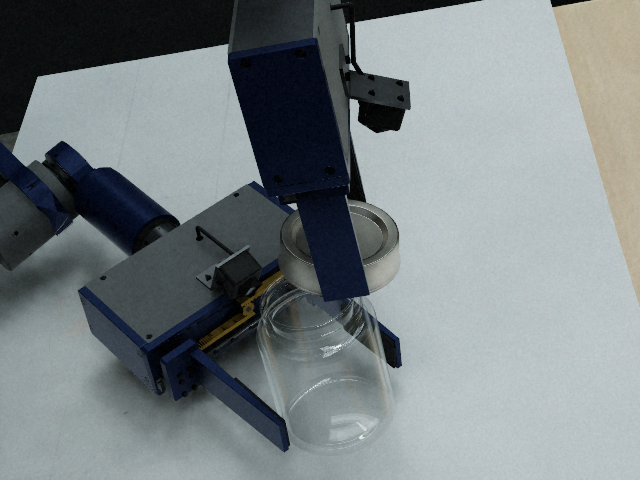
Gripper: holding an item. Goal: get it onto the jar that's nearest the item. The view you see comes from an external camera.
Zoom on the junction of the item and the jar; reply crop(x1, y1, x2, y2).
crop(200, 140, 510, 450)
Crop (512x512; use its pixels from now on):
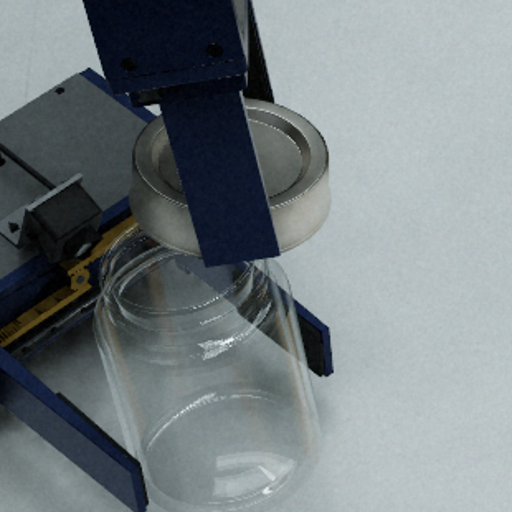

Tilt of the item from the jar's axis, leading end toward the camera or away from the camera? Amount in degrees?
2° away

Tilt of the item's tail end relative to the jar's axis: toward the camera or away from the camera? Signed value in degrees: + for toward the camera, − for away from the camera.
2
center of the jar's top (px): (179,257)
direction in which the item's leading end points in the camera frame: [0.00, 0.79, 0.61]
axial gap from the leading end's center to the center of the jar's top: 16 mm
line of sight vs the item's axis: 51°

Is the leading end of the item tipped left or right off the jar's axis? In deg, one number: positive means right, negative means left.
-11

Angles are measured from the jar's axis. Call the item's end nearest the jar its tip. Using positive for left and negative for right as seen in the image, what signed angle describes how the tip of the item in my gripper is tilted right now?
11°
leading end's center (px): (230,197)
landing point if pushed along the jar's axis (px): (237,231)

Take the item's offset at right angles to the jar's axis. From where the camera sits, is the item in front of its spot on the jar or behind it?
behind
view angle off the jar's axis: 52°
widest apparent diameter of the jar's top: 165 px
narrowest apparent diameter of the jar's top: 102 px
